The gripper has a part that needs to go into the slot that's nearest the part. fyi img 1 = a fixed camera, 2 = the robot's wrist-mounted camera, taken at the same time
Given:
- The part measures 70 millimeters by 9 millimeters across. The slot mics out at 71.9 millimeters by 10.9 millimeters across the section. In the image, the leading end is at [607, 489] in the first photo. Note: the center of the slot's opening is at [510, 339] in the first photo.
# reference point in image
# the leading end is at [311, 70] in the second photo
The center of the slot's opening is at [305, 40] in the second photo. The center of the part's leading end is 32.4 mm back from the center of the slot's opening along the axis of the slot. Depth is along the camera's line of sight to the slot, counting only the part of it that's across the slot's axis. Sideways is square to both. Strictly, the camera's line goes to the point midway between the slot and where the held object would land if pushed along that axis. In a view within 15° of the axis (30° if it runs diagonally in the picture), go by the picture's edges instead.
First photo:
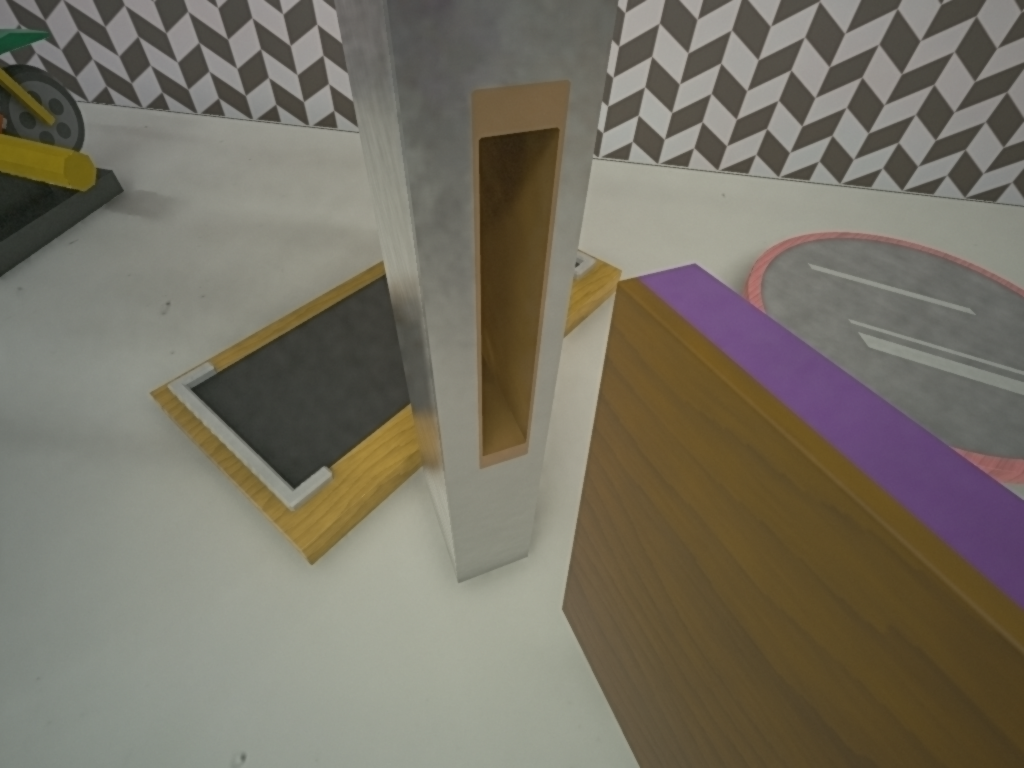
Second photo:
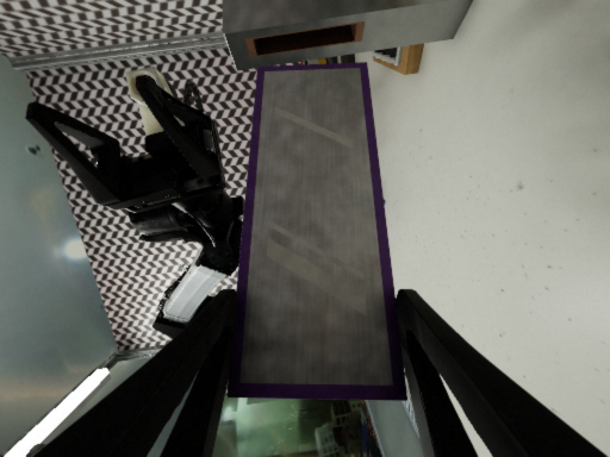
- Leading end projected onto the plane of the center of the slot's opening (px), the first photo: [519, 338]
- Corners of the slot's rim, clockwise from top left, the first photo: [478, 137], [560, 126], [526, 442], [482, 456]
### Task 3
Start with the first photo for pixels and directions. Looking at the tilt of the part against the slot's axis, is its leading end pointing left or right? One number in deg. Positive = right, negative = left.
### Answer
-4
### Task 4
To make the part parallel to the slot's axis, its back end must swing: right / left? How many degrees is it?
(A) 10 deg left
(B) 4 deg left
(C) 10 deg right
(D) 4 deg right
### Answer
B
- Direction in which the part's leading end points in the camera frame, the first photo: [-0.39, -0.63, 0.68]
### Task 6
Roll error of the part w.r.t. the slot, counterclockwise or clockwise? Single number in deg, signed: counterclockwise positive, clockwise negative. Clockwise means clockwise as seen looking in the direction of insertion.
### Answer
-1
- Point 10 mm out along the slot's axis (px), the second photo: [307, 50]
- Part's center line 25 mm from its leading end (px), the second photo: [312, 100]
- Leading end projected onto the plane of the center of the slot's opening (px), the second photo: [305, 37]
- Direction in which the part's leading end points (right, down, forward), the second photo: [0.00, -0.95, 0.32]
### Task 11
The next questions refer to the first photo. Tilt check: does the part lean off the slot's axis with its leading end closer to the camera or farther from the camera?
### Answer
Farther
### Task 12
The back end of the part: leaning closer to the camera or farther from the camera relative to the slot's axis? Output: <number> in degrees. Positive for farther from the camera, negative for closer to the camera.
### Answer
-6
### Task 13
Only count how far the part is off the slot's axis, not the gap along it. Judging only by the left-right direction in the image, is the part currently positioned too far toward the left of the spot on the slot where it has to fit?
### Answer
No
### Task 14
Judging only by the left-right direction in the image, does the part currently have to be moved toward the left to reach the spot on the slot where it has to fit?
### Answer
Yes
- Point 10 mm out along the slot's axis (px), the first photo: [532, 379]
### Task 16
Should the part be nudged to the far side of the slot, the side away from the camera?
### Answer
No
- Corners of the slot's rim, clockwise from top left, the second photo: [253, 39], [357, 23], [354, 41], [257, 55]
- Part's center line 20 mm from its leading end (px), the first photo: [697, 623]
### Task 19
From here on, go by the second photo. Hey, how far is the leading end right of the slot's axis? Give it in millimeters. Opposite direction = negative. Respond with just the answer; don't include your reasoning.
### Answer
+1
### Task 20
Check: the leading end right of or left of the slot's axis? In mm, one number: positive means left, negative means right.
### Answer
-1
